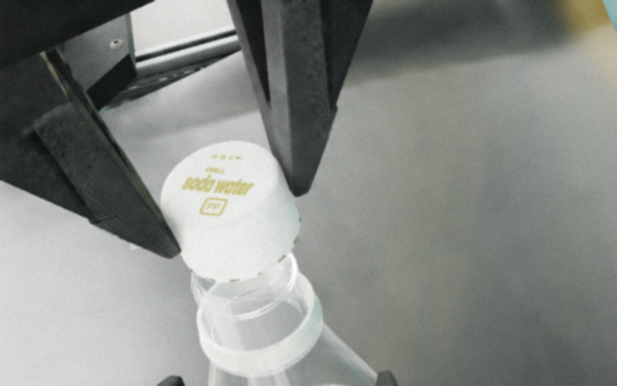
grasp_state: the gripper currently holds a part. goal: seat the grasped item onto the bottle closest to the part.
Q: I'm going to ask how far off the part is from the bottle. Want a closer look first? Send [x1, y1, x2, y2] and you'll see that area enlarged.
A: [120, 180, 310, 370]
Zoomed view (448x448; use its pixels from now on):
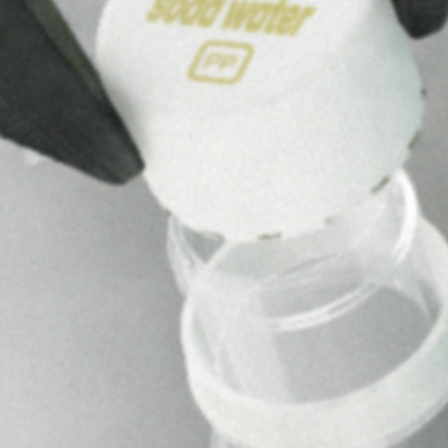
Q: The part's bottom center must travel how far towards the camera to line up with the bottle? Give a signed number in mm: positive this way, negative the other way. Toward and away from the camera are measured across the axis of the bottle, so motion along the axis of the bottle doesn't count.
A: 6.8
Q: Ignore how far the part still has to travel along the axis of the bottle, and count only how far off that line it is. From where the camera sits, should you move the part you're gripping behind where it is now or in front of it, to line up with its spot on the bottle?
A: In front
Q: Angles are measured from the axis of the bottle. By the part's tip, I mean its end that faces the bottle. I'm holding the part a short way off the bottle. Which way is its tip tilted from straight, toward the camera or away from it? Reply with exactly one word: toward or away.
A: away
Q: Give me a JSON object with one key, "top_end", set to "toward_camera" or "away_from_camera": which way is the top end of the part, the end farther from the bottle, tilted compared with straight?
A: {"top_end": "toward_camera"}
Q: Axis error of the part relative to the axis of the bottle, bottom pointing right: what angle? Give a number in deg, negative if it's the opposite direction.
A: 3
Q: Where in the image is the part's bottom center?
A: (283, 128)
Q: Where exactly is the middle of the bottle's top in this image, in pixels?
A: (283, 198)
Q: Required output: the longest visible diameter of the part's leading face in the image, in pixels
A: 295 px
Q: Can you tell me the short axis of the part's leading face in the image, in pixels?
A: 208 px
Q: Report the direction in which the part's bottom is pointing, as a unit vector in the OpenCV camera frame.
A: [0.23, 0.68, 0.70]
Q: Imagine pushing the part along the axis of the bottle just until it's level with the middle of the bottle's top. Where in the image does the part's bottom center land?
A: (290, 148)
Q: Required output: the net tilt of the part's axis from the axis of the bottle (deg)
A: 4 degrees
